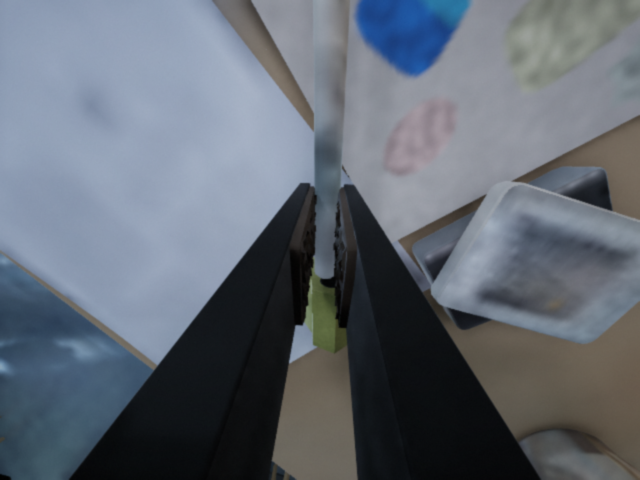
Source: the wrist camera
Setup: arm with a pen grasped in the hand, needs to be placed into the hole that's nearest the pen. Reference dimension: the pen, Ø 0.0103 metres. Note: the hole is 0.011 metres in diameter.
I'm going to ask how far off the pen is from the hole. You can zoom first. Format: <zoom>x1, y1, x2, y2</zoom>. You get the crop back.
<zoom>260, 190, 370, 300</zoom>
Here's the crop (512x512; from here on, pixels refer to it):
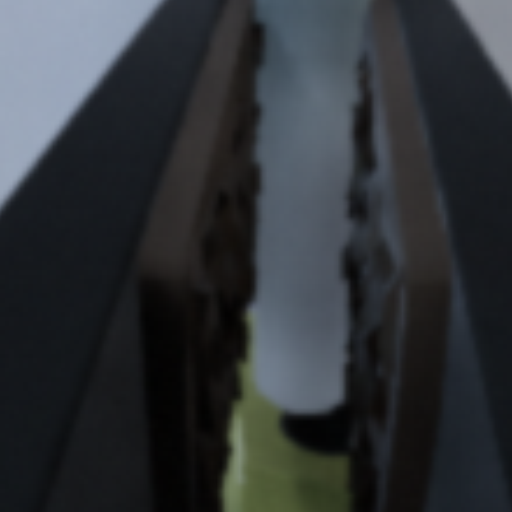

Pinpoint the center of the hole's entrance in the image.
(337,421)

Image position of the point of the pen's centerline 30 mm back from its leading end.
(311,103)

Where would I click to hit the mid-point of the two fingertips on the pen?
(306,117)

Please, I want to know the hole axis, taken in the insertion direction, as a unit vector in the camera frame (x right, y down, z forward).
[0.00, 0.93, 0.37]

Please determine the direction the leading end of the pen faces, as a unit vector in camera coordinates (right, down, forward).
[-0.01, 0.92, 0.39]

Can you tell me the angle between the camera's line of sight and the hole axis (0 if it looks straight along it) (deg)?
57°

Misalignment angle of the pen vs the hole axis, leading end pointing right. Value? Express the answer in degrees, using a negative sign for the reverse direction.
0

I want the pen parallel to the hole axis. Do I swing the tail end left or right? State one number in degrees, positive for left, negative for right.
0

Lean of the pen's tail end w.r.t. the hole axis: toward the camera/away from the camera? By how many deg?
Toward, 2°
